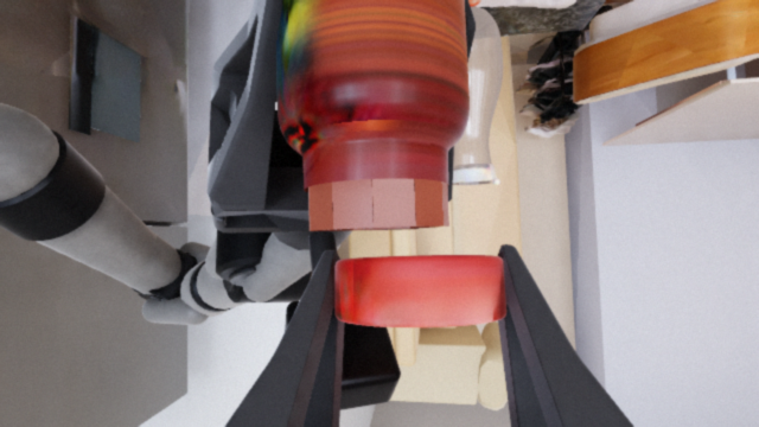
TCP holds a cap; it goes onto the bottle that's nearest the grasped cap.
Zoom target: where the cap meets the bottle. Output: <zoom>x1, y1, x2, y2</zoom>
<zoom>220, 60, 570, 410</zoom>
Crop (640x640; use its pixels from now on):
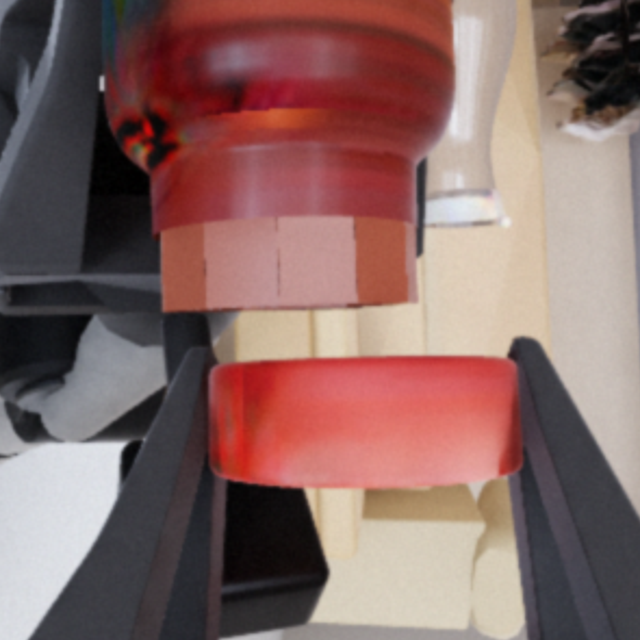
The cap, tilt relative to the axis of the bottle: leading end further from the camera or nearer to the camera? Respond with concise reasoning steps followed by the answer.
Leading end at x=360, y=361
10 mm back along its center line: x=362, y=426
If it were straight, that would be at x=362, y=426
The difference has a component of 1.0 px nearer to the camera
At about 1.07 px/mm, that's 1.0 / 1.07 = 0.9 mm
Its tail end leans asin(0.9 / 10) = 5° that way, so its leading end points further from the camera
=> Further
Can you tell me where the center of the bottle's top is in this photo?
x=288, y=308
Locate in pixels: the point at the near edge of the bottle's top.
x=281, y=306
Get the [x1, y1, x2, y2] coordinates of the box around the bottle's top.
[161, 304, 416, 312]
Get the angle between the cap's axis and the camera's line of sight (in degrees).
88°
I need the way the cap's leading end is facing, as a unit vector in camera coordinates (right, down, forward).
[-0.02, -0.99, 0.15]
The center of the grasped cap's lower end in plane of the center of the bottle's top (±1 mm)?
No
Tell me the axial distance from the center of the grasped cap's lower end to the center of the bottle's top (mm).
8.6 mm
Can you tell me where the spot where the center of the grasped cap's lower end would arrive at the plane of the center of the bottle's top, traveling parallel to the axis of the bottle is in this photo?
x=358, y=306
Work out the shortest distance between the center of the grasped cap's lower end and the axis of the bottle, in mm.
11.4 mm
